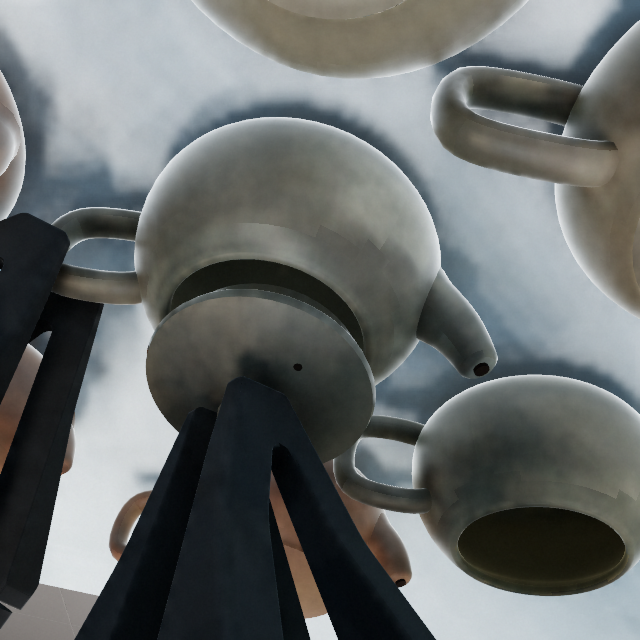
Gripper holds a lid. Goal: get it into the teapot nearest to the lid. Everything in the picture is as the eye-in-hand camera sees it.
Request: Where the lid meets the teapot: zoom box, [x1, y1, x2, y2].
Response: [100, 220, 440, 560]
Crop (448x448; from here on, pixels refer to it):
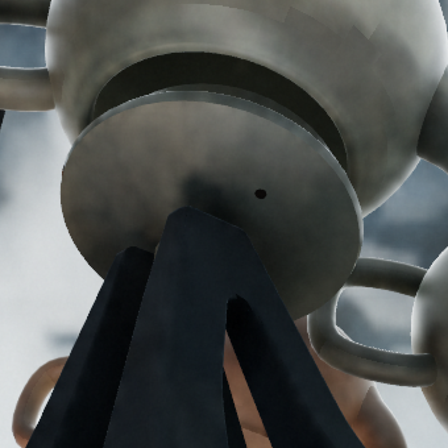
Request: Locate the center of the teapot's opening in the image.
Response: (216,156)
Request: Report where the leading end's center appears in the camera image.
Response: (221,184)
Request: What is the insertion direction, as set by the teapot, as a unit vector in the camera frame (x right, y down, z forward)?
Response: [0.16, -0.67, 0.72]
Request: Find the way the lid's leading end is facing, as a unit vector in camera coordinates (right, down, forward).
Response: [0.15, -0.59, 0.79]
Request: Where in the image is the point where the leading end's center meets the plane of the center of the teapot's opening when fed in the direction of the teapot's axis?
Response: (224,173)
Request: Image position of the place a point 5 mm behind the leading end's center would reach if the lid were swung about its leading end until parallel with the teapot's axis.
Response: (214,205)
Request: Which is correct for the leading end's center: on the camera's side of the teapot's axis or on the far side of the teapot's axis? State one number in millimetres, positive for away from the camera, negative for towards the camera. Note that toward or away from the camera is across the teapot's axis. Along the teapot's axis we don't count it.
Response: 3.7
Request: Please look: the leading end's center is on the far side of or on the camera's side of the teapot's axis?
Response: far side
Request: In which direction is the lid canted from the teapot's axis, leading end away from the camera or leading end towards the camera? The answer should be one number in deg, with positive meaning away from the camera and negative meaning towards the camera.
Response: 6.1
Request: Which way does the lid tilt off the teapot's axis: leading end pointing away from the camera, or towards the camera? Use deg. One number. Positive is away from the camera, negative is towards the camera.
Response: 6.1
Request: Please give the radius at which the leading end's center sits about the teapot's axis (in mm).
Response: 4.3 mm
